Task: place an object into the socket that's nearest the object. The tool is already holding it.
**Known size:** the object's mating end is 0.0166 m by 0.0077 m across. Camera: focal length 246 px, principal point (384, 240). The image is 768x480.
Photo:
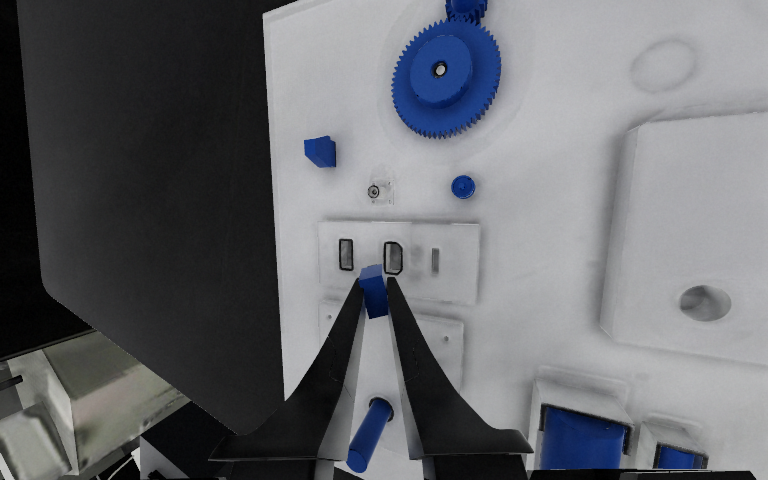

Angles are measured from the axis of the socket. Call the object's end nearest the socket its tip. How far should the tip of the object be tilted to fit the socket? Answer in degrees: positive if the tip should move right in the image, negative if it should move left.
+21°

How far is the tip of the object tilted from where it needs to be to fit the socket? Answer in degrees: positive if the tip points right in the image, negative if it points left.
-21°

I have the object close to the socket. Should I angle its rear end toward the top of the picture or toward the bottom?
Top

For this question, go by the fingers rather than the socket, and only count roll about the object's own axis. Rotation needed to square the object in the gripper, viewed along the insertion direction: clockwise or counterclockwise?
Clockwise

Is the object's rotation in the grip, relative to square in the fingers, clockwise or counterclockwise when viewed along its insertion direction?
Counterclockwise

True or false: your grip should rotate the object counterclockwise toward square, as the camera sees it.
False

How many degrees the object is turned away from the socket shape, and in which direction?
13° counterclockwise

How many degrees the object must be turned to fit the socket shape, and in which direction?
13° clockwise

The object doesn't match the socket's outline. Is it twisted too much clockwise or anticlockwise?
anticlockwise

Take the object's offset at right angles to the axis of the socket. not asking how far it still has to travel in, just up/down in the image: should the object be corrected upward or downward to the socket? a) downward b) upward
b

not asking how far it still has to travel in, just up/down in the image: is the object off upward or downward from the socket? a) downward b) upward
a

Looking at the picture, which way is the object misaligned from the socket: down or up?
Down
